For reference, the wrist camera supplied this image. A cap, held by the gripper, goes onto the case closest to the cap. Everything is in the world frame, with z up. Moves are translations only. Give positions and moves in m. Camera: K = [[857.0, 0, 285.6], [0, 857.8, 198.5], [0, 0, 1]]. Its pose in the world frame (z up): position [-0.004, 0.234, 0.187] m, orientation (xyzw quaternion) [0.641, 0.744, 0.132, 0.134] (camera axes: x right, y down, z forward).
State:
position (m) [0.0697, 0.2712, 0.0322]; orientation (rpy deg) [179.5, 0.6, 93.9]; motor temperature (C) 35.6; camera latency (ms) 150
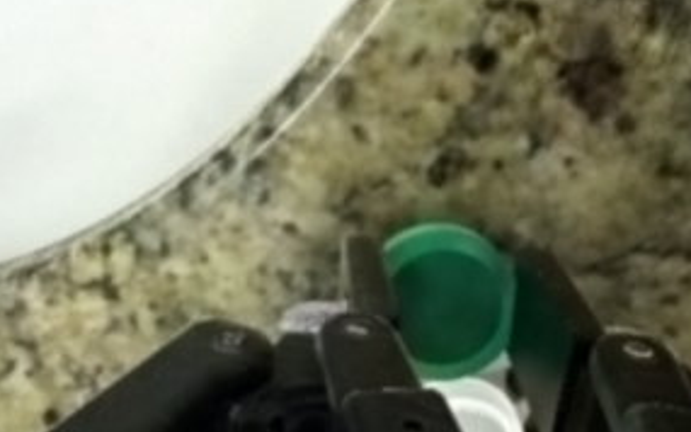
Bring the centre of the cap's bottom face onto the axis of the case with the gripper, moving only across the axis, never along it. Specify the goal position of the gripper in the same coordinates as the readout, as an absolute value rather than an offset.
[0.0827, 0.2863, 0.0322]
